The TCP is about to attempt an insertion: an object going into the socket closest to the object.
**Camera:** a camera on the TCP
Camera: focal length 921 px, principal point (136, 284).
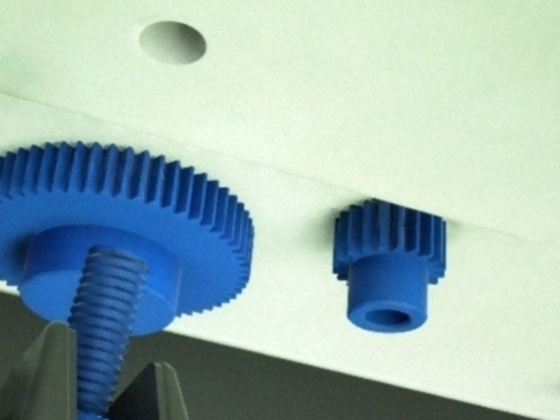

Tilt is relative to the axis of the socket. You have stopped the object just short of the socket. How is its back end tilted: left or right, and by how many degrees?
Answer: Left, 7°
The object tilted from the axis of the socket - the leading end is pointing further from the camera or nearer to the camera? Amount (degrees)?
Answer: 8° nearer
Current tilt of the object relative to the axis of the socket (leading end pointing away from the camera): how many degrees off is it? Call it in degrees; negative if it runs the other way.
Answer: -8
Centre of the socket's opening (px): (172, 44)
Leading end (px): (119, 258)
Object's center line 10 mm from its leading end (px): (97, 334)
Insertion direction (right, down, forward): [0.14, -0.90, 0.40]
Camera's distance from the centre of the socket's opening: 12.8 cm
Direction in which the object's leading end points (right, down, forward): [0.26, -0.93, 0.27]
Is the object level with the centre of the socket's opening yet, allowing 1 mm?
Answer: No
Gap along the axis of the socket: 31.2 mm
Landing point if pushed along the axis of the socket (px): (152, 54)
